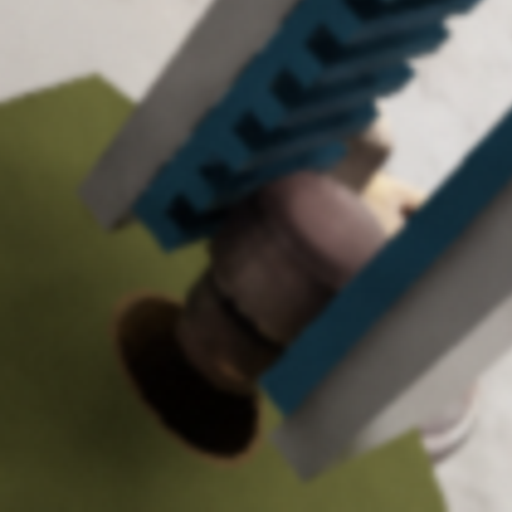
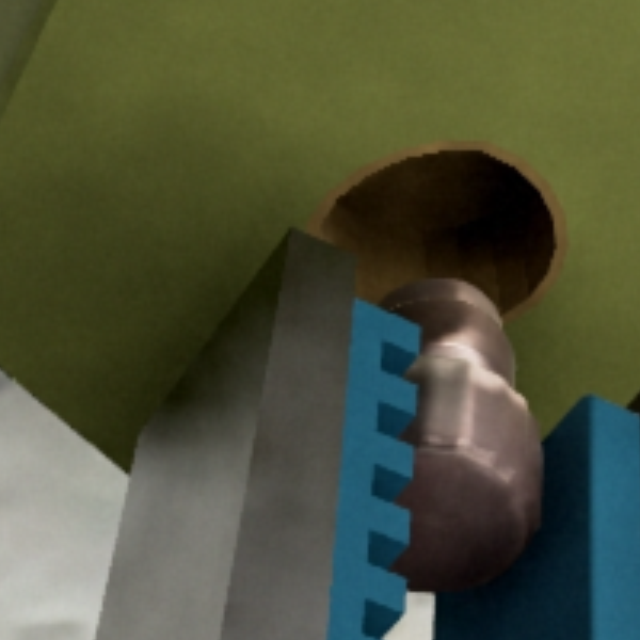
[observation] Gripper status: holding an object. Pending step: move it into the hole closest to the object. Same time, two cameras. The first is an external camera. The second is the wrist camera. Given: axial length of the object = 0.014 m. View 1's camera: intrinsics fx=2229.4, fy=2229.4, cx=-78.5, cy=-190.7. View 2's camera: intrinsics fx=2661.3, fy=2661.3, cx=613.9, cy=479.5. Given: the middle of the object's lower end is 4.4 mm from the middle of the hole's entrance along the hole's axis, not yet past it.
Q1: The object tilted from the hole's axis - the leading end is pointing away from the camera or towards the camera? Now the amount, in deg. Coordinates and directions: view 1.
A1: 2.9° away

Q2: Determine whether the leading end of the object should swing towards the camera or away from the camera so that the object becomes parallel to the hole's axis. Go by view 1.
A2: towards

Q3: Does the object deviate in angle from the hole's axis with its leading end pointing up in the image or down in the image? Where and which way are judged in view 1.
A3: down

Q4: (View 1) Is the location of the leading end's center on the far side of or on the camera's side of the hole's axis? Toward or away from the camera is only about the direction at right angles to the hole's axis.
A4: camera's side

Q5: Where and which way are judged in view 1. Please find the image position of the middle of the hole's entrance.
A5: (190, 373)

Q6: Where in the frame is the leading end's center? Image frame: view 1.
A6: (220, 351)

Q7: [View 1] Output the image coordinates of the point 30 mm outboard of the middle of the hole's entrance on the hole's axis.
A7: (488, 126)

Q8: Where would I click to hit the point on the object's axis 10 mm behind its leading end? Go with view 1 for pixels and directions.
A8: (302, 261)

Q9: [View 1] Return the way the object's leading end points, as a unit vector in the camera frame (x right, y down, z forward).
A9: [-0.48, 0.72, 0.50]

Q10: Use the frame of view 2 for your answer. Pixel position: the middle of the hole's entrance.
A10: (439, 243)

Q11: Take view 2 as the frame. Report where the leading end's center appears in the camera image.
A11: (436, 325)

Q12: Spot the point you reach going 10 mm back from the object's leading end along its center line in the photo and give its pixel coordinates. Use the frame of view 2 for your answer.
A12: (430, 466)

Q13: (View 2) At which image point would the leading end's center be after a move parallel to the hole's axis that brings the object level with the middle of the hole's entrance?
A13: (429, 268)

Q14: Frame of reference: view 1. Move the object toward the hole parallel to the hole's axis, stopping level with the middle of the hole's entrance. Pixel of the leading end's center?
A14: (180, 384)
